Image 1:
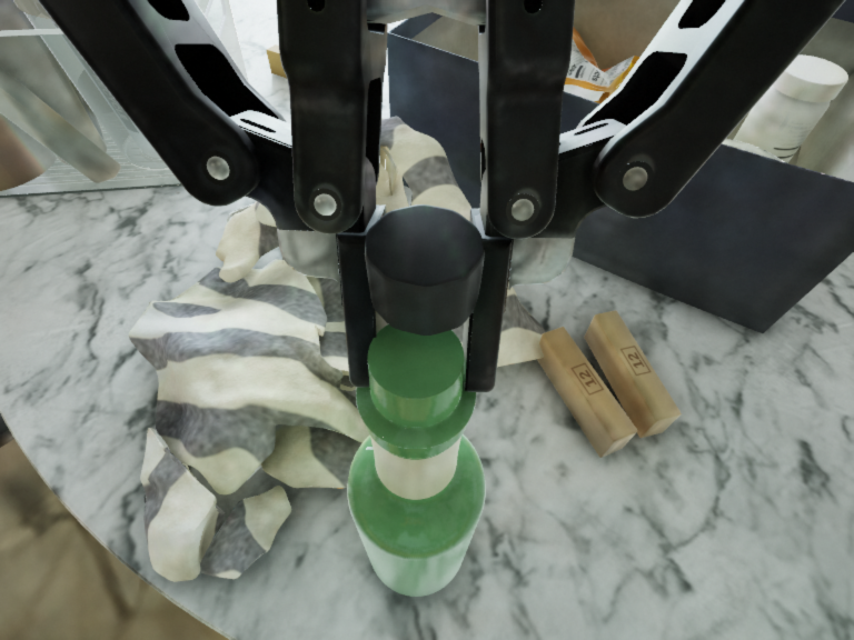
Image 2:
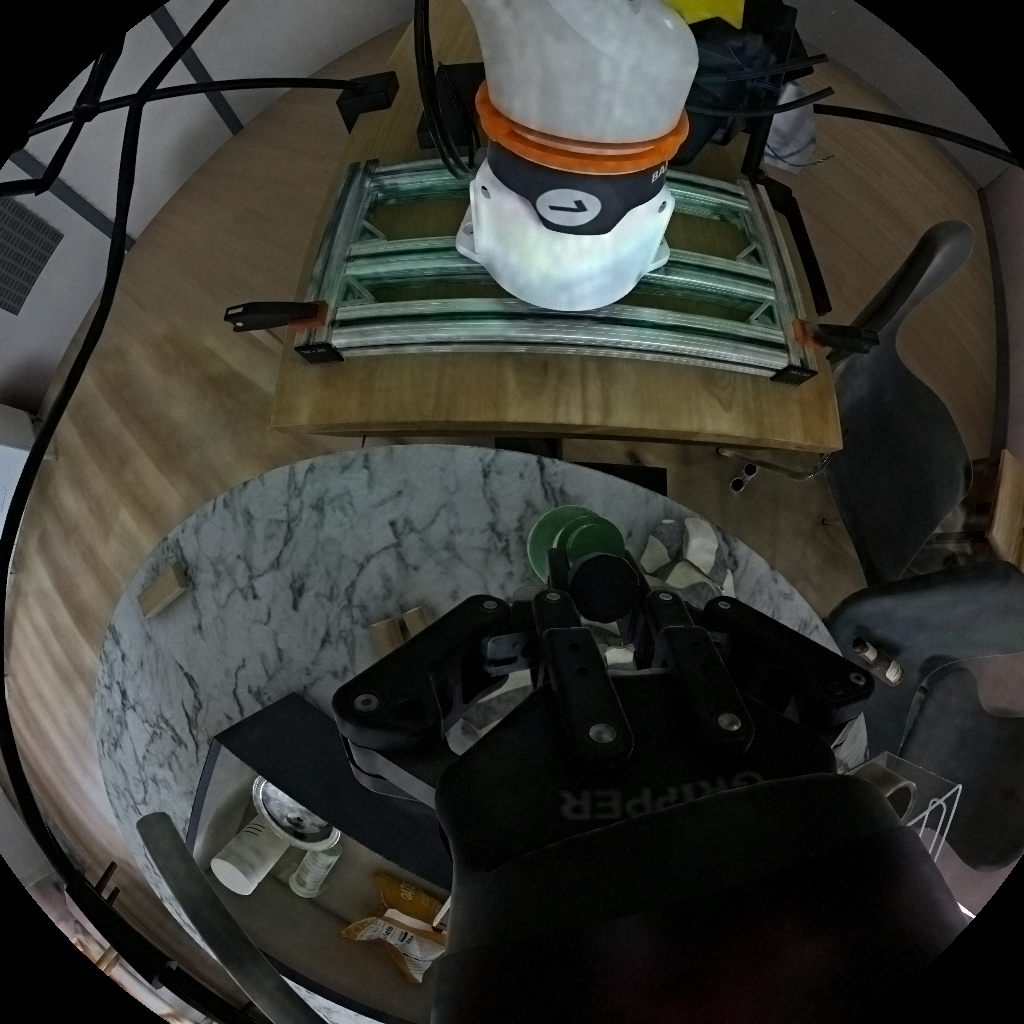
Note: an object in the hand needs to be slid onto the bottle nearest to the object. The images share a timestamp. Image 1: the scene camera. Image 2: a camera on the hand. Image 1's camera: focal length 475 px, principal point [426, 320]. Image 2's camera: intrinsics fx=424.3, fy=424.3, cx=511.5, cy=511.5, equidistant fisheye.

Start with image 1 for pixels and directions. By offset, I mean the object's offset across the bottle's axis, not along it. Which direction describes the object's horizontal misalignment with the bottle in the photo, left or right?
Right
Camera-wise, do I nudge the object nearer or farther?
nearer
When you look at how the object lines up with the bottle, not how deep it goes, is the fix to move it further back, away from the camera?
No
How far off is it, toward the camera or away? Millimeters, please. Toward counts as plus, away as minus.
-11 mm
